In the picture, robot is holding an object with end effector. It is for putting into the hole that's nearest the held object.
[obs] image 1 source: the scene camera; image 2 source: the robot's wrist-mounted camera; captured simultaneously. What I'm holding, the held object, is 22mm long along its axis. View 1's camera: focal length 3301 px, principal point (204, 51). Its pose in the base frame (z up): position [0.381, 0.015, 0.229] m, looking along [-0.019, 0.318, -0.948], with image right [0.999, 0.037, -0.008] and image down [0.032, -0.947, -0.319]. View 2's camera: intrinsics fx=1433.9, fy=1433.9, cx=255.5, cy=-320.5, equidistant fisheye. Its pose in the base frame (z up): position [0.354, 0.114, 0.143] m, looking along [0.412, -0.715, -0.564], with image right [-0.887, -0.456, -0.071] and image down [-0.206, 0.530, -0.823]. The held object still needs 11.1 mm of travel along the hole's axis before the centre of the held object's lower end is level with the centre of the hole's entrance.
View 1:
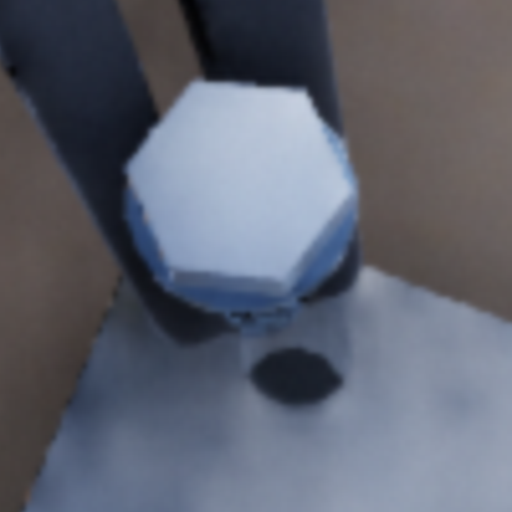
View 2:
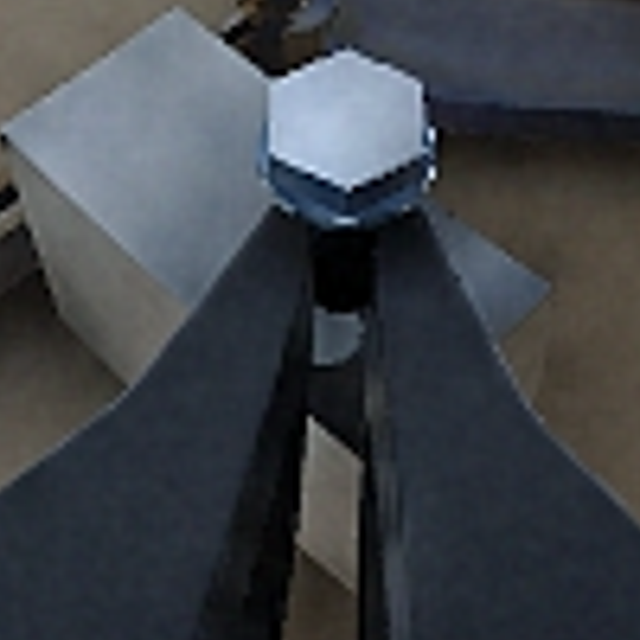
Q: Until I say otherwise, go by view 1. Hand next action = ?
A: Swing the object's back end 2.6° to the right, pivoting on its lower end. Move the object 3 mm to the right and 1 mm toward the bottom of the picture. Then slide it straight in.
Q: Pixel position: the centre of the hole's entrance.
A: (297, 351)
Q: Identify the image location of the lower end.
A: (255, 289)
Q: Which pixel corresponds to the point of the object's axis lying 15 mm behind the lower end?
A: (243, 215)
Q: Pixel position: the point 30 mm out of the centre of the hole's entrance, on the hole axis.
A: (307, 215)
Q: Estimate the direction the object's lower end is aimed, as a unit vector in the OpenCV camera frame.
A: [0.05, 0.33, 0.94]
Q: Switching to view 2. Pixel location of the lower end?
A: (342, 281)
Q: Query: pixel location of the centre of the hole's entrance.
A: (322, 330)
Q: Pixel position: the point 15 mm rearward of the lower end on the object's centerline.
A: (345, 173)
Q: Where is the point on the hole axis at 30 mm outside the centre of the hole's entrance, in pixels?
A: (305, 113)
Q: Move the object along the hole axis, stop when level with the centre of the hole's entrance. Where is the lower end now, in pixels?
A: (346, 349)
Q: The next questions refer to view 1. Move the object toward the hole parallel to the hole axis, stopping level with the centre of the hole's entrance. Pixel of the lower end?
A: (253, 335)
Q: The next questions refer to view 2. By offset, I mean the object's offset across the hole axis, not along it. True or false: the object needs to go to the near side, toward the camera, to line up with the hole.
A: False
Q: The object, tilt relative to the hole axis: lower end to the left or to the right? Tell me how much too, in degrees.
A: 2.1° left
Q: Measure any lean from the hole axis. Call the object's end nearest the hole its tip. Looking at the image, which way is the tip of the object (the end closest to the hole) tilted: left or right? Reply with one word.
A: left
